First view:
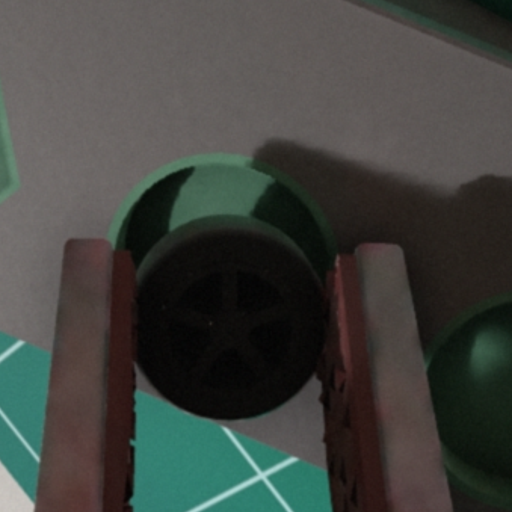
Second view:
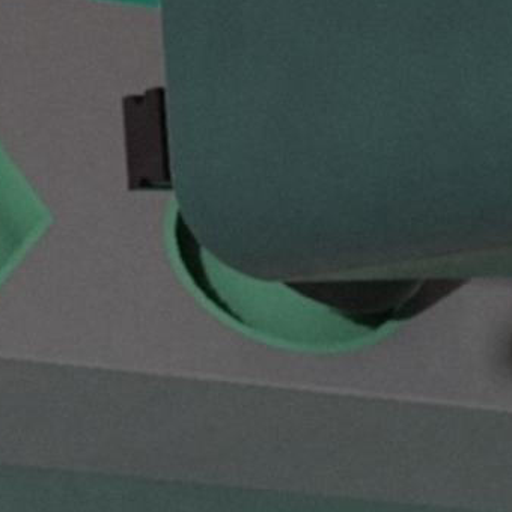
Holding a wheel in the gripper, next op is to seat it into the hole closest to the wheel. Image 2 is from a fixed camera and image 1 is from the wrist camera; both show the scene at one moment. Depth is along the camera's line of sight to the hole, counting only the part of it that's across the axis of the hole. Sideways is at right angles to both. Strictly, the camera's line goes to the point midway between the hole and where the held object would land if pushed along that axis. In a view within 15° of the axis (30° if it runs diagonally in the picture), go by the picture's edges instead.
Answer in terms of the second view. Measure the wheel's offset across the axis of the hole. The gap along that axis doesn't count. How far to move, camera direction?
1.6 mm away from the camera.
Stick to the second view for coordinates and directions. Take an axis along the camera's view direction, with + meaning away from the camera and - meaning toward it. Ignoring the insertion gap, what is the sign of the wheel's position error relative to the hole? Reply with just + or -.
-
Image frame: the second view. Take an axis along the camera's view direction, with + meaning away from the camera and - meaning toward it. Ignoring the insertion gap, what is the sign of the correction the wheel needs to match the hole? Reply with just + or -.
+
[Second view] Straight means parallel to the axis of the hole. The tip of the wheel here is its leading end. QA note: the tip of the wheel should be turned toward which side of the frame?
Right
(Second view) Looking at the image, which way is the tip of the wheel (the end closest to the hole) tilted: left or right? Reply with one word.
left
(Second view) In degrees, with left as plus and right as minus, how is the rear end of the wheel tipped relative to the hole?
-6°
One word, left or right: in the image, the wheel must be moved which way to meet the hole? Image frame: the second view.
left
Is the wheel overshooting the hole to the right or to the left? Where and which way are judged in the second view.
right
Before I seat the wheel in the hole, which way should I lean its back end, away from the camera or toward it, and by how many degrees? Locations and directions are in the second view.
Toward the camera, by 10 degrees.
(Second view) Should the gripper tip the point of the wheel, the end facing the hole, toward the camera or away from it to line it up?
Away from it
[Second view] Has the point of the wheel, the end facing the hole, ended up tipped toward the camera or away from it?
Toward the camera
